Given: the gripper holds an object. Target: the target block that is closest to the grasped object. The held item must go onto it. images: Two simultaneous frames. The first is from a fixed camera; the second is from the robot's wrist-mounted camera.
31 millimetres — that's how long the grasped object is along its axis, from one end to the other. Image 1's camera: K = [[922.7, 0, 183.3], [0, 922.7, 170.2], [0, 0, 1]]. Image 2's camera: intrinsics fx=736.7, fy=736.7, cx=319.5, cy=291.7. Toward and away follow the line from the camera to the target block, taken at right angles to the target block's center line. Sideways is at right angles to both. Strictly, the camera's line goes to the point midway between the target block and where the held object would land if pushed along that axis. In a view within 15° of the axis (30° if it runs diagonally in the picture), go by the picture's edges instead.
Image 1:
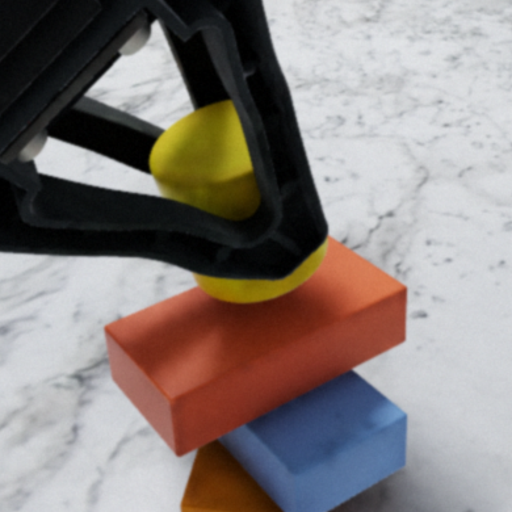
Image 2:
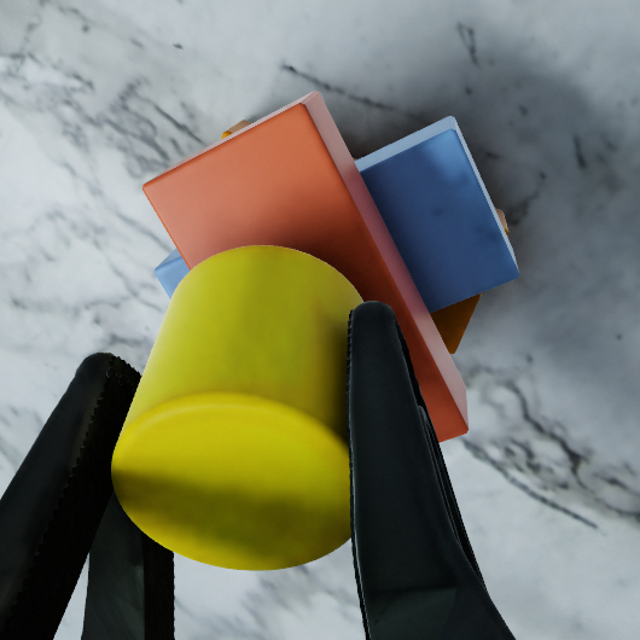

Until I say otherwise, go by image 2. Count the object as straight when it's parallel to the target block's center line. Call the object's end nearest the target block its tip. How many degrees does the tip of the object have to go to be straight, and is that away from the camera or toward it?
10°, away from the camera
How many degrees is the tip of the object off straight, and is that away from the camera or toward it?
10°, toward the camera
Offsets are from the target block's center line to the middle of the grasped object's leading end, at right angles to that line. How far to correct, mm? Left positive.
-4.7 mm
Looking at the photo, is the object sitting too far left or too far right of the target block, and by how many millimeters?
Too far left, 4.7 mm
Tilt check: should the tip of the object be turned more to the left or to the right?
right
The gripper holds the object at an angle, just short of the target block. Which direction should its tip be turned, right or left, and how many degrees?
Right, 10 degrees
